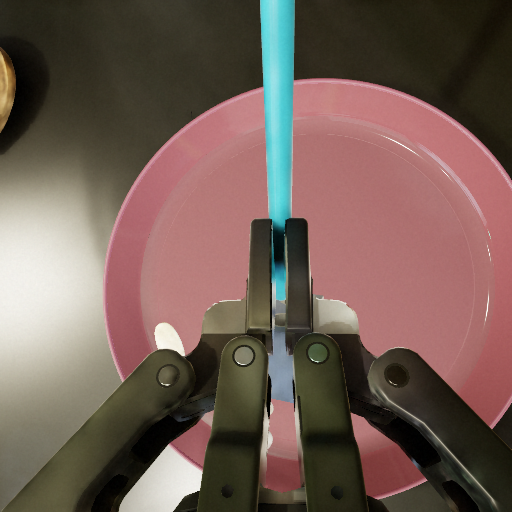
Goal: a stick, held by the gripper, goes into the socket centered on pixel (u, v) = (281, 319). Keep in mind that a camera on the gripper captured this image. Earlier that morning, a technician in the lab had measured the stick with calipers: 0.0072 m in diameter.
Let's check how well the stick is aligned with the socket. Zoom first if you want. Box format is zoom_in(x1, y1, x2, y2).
zoom_in(220, 210, 370, 360)
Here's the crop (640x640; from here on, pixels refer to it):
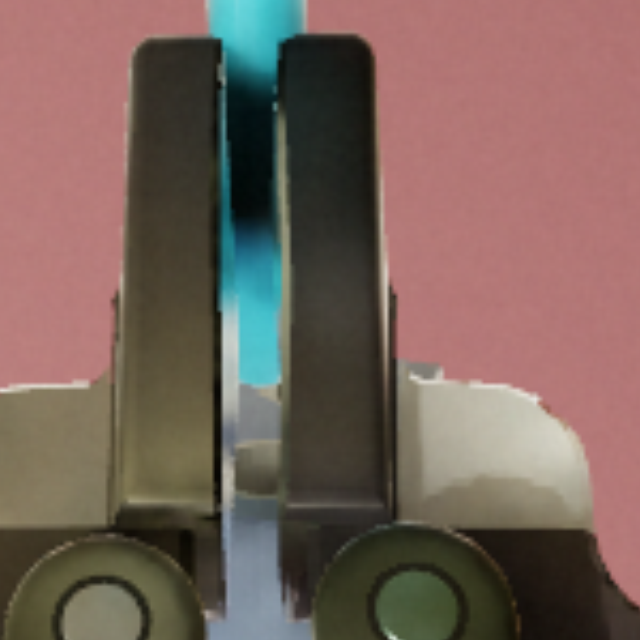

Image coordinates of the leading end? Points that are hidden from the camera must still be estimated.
x=260, y=359

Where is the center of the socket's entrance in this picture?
x=263, y=469

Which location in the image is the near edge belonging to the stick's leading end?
x=261, y=392

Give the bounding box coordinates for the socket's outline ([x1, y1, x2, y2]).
[219, 444, 307, 494]

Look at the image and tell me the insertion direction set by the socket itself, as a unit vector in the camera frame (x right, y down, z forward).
[0.04, 0.90, 0.43]

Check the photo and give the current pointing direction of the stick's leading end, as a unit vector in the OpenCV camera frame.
[0.05, 0.67, 0.74]

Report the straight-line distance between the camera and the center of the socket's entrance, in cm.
16.1 cm

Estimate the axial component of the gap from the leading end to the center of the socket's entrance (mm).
7.5 mm

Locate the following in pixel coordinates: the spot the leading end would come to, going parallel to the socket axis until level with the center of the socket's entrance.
x=261, y=429

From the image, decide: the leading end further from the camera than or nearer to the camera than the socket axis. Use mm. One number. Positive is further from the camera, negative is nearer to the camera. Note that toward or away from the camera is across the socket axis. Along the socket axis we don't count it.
6.4

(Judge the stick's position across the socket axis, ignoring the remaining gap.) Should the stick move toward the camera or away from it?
toward

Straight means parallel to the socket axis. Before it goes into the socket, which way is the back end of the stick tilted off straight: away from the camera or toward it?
The back end is tilted 22.3° toward the camera.

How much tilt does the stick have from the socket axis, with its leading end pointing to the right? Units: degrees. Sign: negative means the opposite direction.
-0.1
